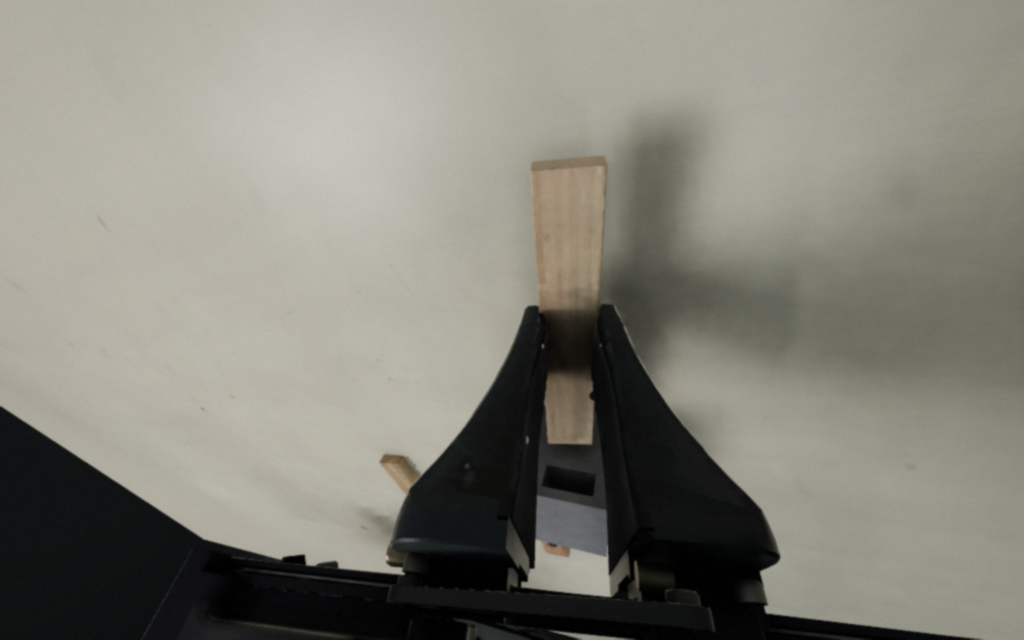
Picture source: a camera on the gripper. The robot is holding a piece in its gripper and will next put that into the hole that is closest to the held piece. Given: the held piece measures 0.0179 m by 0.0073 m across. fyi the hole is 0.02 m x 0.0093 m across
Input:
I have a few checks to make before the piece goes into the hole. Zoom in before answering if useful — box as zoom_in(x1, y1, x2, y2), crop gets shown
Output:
zoom_in(410, 260, 670, 520)
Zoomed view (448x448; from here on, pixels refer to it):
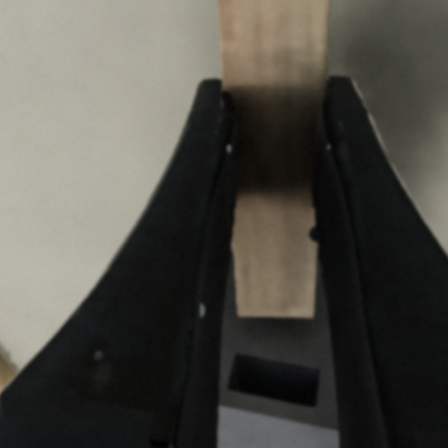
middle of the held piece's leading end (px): [275, 304]
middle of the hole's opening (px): [273, 379]
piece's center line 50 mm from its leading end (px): [273, 149]
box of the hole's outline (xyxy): [226, 353, 320, 407]
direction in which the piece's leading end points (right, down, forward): [0.10, 0.79, 0.60]
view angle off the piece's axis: 35 degrees
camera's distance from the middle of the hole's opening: 16.3 cm
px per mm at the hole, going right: 4.4
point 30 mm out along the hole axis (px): [269, 299]
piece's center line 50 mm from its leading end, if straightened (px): [268, 149]
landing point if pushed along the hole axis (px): [276, 322]
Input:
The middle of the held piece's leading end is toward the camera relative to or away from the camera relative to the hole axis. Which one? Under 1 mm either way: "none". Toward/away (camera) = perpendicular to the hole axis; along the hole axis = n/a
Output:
away
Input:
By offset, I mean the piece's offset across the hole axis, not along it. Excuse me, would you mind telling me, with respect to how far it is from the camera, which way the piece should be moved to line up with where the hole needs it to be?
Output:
Nearer the camera
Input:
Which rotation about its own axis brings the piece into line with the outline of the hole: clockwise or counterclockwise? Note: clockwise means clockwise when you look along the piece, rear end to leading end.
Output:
clockwise
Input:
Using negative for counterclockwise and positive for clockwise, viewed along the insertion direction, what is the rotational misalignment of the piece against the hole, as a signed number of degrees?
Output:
-11°
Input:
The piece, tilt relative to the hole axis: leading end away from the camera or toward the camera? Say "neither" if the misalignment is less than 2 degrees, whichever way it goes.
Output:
neither
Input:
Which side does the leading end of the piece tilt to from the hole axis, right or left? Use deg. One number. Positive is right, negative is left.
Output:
-1
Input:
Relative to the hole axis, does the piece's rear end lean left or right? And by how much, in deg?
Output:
right, 1 degree
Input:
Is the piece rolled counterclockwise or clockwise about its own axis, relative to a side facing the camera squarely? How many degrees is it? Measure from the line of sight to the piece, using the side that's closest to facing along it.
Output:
counterclockwise, 1 degree
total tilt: 1 degree
